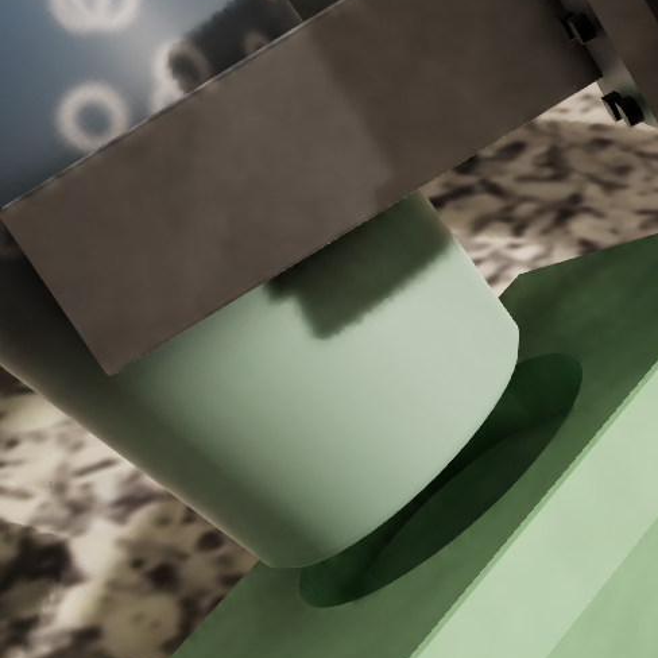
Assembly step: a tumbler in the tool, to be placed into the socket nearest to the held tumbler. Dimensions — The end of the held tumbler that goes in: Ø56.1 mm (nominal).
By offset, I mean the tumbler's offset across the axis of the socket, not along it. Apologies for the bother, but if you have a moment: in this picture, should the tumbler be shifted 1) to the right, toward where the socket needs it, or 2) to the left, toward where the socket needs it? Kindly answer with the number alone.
1
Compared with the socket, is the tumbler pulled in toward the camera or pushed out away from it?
Pushed out
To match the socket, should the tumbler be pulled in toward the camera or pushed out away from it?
Pulled in
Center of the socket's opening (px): [438, 475]
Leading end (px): [397, 448]
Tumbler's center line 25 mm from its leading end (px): [288, 335]
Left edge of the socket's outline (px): [300, 597]
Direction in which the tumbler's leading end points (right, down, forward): [0.65, 0.71, 0.28]
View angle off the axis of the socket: 72.9 deg
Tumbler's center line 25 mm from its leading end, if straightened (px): [293, 330]
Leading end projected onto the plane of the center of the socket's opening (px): [425, 480]
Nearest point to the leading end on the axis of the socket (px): [410, 443]
